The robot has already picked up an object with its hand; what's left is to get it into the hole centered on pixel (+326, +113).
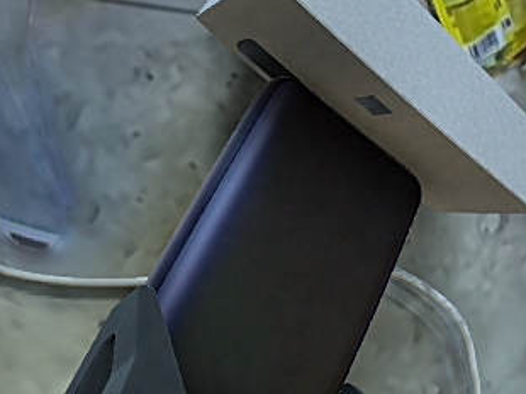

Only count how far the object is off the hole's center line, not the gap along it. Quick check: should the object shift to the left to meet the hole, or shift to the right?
It should shift to the left.

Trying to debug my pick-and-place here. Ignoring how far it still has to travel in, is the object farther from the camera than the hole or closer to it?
Farther
